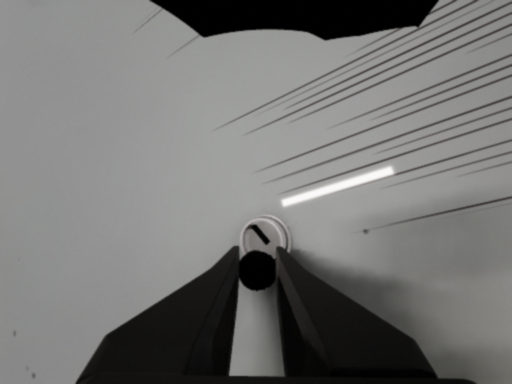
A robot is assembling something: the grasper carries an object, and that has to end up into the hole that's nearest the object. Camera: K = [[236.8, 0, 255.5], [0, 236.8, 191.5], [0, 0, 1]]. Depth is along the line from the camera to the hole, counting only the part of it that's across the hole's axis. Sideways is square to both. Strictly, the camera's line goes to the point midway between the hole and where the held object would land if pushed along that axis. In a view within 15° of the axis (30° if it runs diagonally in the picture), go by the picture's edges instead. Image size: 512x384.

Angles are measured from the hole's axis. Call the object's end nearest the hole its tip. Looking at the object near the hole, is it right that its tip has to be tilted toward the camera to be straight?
Yes

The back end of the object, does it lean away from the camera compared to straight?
No
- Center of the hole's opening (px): x=260, y=241
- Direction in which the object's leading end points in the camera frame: [0.00, 0.15, 0.99]
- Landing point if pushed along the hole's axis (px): x=261, y=267
